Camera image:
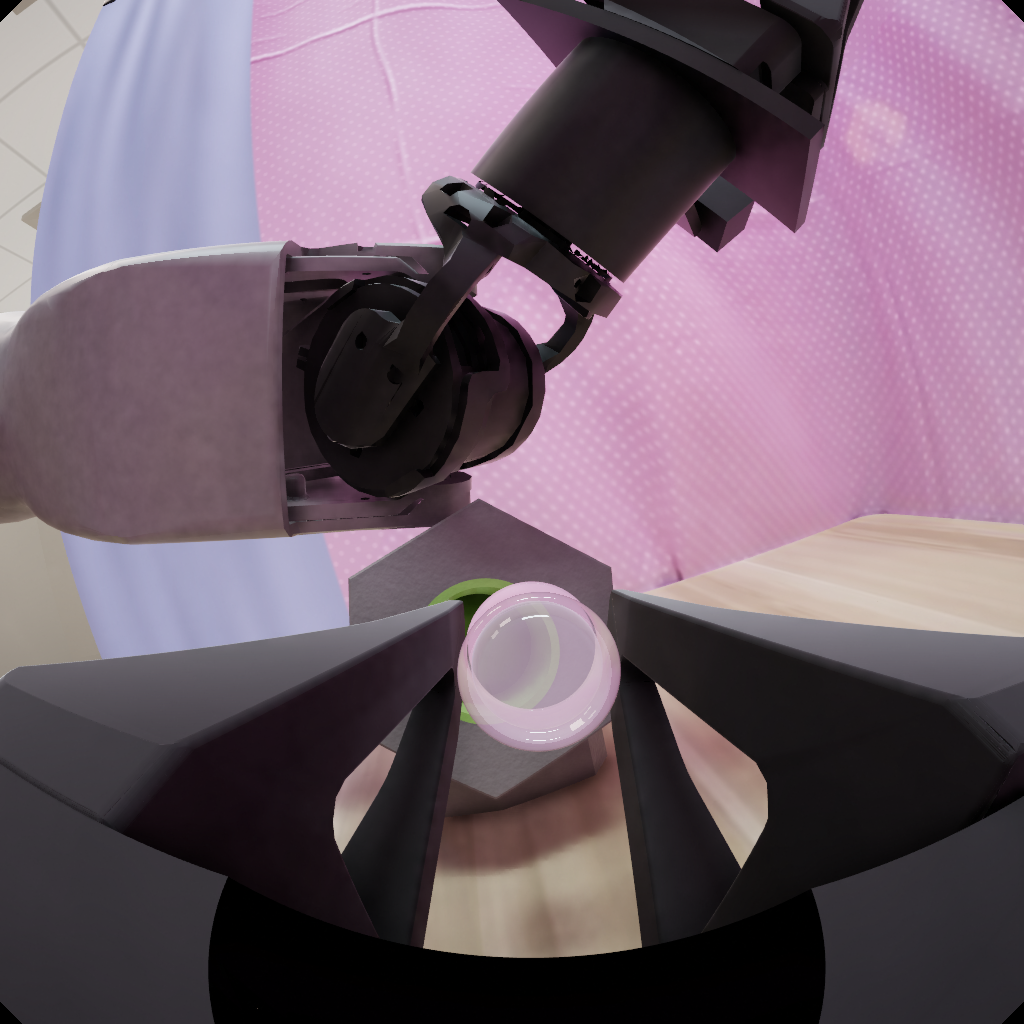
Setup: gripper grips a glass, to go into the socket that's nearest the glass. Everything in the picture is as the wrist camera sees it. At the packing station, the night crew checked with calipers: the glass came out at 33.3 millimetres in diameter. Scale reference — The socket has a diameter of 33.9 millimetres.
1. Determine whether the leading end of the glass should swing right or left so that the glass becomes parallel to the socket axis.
Left

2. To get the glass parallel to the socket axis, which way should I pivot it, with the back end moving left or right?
Right

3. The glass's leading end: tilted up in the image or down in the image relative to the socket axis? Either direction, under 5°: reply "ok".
ok

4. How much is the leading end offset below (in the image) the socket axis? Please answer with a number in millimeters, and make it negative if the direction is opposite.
-1.5

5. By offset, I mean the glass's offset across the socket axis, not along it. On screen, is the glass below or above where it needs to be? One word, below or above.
above

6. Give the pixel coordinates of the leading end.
x=531, y=646

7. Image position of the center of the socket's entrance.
x=486, y=652

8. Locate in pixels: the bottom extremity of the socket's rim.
x=486, y=716

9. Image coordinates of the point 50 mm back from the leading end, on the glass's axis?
x=536, y=671

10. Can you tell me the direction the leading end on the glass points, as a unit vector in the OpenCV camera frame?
[0.02, 0.20, 0.98]

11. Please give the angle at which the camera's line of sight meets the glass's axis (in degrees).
4°

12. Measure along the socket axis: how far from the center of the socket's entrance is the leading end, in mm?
Hard to tell when looking along the axis: roughly 0 to 10 mm. A side view would help.

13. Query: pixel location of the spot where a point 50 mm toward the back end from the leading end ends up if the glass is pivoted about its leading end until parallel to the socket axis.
x=584, y=663

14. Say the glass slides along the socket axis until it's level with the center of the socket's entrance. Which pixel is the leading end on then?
x=529, y=646
